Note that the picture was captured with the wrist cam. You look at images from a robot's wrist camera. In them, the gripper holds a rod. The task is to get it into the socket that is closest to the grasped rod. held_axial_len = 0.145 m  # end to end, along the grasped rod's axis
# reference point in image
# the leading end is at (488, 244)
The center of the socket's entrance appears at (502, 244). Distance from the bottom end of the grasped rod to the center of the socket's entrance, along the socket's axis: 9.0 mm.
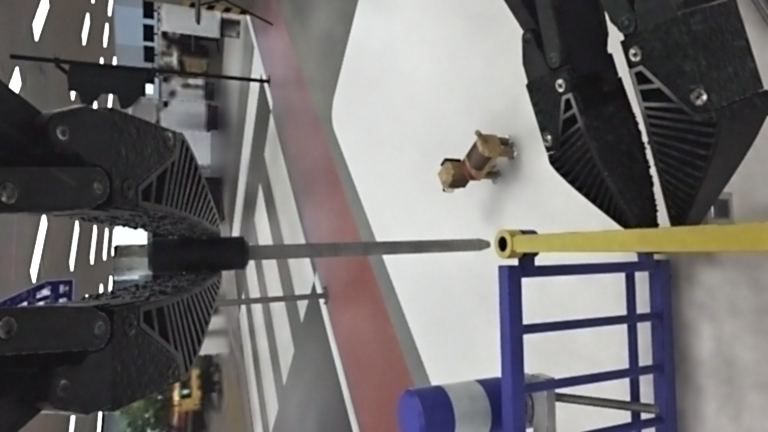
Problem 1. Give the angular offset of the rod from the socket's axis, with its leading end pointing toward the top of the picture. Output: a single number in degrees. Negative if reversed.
1
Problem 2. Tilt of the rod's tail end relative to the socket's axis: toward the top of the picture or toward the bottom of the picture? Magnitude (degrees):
1° down
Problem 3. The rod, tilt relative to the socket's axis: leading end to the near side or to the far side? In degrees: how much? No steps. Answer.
1° to the near side
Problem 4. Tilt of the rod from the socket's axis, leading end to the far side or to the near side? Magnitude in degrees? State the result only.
1° to the near side
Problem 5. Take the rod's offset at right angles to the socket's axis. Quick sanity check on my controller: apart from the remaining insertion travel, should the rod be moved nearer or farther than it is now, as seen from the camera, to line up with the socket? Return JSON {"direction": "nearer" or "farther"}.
{"direction": "farther"}
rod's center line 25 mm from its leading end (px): (441, 246)
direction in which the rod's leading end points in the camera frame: [0.92, -0.01, 0.39]
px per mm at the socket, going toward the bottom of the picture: 2.1
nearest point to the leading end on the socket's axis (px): (486, 244)
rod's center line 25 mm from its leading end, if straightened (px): (441, 245)
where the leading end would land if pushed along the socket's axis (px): (504, 244)
